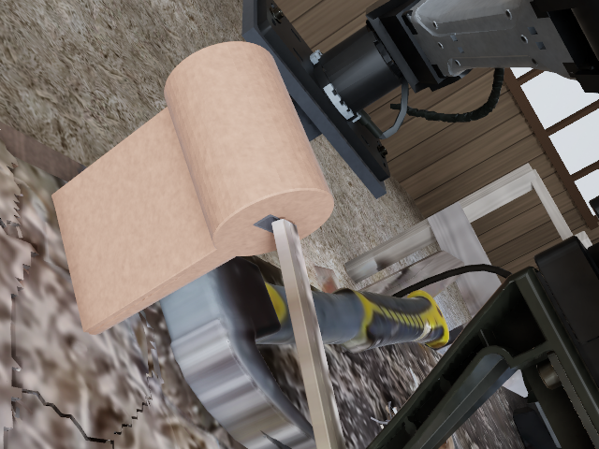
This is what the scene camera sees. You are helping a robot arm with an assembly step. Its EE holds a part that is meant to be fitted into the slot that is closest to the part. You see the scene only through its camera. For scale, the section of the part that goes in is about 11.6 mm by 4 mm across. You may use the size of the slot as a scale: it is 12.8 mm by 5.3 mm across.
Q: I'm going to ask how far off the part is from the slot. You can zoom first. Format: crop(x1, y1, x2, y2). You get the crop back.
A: crop(180, 190, 340, 350)
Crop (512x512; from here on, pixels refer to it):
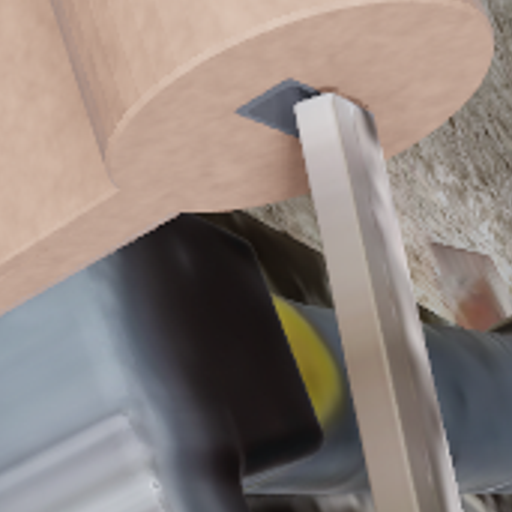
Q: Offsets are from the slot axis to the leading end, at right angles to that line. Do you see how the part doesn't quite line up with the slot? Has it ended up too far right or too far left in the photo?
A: It's ended up too far right.
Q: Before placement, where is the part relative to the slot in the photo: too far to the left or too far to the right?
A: It's too far to the right.
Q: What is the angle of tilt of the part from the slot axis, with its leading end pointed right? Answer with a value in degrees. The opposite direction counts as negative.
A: 8
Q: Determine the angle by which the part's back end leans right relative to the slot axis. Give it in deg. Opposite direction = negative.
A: -8
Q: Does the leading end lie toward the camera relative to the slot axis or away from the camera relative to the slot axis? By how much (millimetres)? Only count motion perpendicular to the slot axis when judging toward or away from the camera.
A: toward, 0.8 mm
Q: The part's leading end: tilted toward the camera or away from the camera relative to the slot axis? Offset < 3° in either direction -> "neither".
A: toward
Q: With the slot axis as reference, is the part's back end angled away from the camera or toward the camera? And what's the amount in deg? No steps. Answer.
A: away, 5°
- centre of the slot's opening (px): x=304, y=113
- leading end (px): x=333, y=104
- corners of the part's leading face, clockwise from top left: x=290, y=96, x=330, y=83, x=374, y=111, x=336, y=124
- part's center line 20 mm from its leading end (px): x=377, y=312
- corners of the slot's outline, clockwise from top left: x=245, y=112, x=291, y=84, x=361, y=114, x=317, y=140
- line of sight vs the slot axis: 66°
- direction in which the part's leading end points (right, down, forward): [-0.20, -0.92, 0.33]
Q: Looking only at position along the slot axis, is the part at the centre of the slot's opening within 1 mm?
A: yes
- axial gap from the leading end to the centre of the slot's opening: 0.5 mm
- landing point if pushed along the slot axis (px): x=331, y=99
